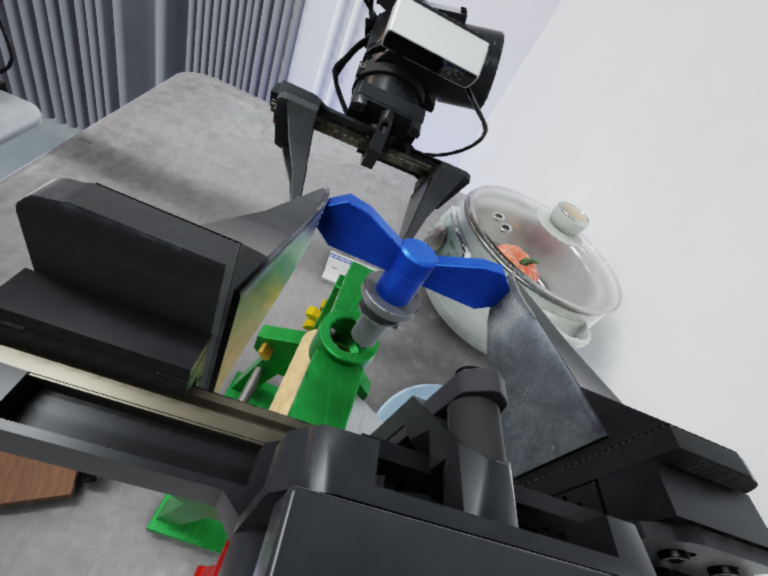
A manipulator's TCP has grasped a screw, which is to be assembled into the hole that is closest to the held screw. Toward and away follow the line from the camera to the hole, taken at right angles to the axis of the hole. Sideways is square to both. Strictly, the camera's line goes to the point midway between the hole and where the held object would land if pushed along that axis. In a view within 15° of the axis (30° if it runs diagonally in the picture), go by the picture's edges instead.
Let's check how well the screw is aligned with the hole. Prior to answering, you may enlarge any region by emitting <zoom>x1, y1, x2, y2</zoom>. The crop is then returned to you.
<zoom>300, 260, 450, 410</zoom>
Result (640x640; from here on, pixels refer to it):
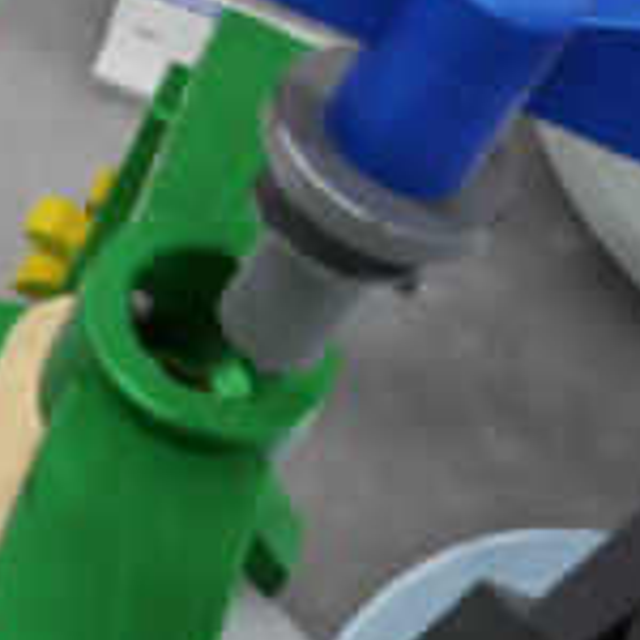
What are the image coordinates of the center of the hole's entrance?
[216, 316]
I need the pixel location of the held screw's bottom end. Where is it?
[267, 333]
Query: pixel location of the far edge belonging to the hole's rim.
[253, 260]
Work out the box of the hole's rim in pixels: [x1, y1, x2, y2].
[128, 242, 300, 395]
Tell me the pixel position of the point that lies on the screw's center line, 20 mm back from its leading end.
[349, 209]
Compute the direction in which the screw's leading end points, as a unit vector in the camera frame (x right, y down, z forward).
[-0.42, 0.67, 0.61]
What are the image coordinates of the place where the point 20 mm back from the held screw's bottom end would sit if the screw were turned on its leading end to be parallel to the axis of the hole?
[345, 218]
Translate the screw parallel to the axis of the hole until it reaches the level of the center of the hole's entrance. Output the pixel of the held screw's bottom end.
[230, 388]
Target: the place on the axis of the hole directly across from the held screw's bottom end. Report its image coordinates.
[251, 260]
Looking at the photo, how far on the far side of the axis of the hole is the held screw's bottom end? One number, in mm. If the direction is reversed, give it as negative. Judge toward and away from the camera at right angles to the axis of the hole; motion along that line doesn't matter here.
-7.3
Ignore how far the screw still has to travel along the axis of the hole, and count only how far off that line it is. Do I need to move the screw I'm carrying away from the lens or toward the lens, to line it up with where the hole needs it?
I need to move it away from the lens.
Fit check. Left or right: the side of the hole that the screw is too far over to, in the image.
Right
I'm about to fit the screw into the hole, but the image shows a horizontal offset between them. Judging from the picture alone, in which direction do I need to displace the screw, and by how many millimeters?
Left, 5.6 mm.
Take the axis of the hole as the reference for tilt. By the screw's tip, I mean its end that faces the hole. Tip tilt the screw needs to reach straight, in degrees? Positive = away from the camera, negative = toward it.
+4°
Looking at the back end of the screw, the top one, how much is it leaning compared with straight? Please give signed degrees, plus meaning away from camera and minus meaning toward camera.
+4°
